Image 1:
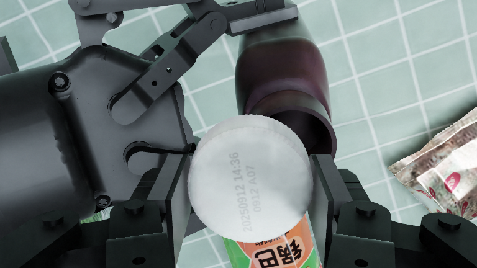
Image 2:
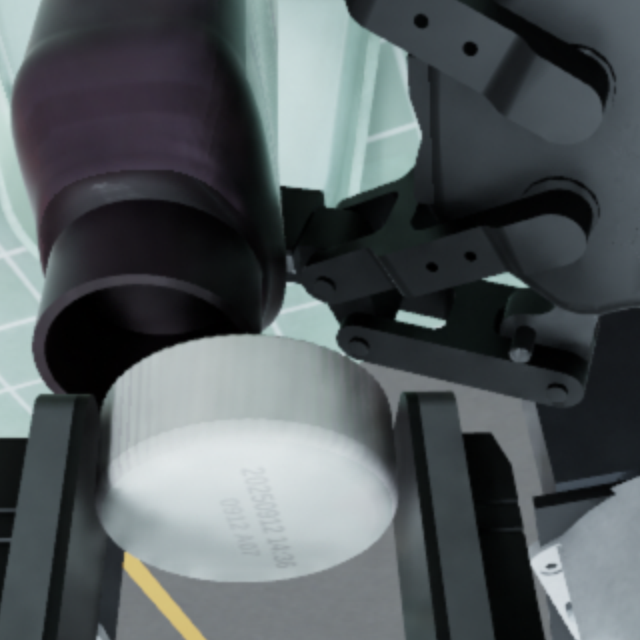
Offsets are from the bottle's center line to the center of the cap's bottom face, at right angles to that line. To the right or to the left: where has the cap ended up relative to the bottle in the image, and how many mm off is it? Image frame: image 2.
To the right, 15.2 mm
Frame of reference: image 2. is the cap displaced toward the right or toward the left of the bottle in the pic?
toward the right
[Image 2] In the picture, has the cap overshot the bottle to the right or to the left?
It has overshot to the right.
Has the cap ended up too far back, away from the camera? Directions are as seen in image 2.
No
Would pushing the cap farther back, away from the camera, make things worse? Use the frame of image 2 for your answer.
No
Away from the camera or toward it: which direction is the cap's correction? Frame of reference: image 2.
Away from the camera.
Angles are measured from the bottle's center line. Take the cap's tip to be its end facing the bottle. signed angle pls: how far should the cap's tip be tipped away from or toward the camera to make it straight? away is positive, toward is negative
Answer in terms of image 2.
+5°
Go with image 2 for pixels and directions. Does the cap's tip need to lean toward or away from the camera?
It needs to lean away from the camera.
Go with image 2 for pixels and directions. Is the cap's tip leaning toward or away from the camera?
It's leaning toward the camera.
